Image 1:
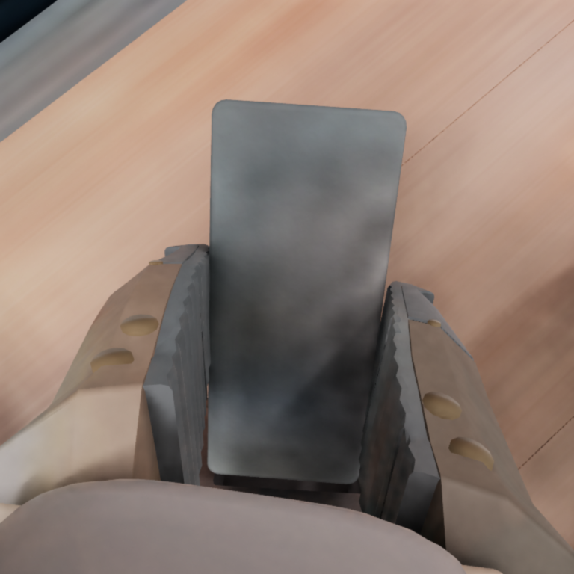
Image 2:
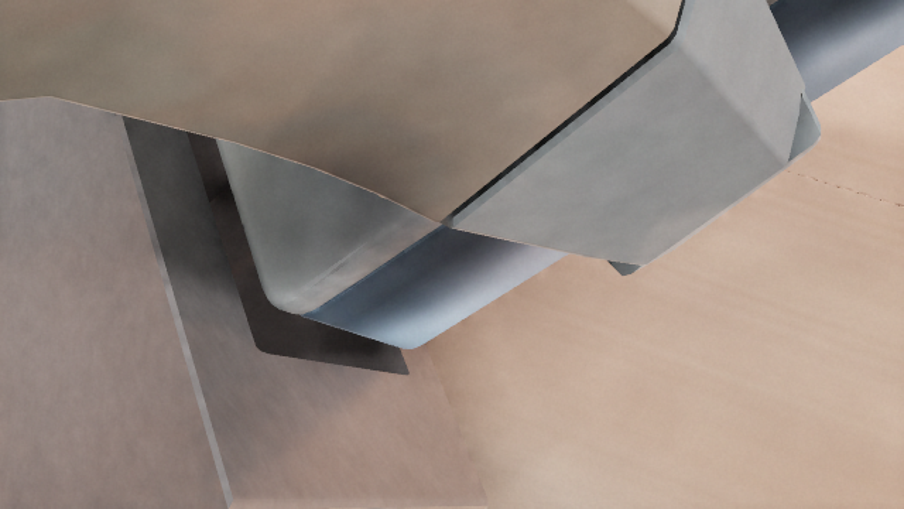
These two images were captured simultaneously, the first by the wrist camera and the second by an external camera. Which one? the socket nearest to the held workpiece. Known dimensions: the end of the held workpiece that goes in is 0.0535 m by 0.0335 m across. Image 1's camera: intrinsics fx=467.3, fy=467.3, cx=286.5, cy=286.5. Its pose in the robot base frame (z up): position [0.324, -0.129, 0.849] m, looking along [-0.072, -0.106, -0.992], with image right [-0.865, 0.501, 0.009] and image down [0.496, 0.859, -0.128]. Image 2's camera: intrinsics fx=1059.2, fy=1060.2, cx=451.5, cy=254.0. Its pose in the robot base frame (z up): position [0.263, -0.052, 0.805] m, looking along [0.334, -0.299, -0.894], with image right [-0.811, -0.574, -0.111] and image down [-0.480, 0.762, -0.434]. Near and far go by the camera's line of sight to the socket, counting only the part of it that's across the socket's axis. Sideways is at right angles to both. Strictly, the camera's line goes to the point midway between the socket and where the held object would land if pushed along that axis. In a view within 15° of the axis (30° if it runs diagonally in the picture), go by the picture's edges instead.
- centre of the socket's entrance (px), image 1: x=289, y=454
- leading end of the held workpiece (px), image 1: x=284, y=450
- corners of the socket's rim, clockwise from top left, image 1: x=225, y=421, x=354, y=428, x=365, y=494, x=212, y=484
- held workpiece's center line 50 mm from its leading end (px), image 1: x=293, y=330
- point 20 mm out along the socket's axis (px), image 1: x=293, y=412
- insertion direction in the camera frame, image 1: [-0.06, 0.92, 0.39]
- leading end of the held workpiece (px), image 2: x=290, y=195
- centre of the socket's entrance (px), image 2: x=287, y=215
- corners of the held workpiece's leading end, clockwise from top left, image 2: x=176, y=31, x=309, y=108, x=400, y=354, x=264, y=312
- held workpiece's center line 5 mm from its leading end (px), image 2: x=314, y=177
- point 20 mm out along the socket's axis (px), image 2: x=378, y=141
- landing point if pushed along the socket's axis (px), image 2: x=280, y=203
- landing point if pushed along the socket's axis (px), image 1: x=283, y=455

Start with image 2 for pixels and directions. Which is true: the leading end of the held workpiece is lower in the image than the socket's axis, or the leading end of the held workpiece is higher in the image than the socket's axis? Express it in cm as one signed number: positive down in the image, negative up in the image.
-0.2

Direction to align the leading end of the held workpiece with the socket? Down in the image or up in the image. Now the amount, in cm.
down, 0.2 cm

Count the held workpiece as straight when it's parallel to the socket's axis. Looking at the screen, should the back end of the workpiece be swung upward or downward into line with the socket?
upward

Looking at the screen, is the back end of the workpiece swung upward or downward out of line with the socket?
downward

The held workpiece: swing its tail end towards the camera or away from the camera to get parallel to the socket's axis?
towards

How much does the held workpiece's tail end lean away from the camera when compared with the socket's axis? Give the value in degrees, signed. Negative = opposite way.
+4

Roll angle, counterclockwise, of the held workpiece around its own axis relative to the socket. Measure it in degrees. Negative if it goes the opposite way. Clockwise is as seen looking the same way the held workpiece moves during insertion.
-1

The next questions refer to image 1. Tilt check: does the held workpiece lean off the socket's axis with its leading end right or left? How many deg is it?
0°

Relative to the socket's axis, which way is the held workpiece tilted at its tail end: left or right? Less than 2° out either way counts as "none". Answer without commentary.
none

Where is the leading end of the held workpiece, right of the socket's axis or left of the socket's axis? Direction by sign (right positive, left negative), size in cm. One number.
-0.2
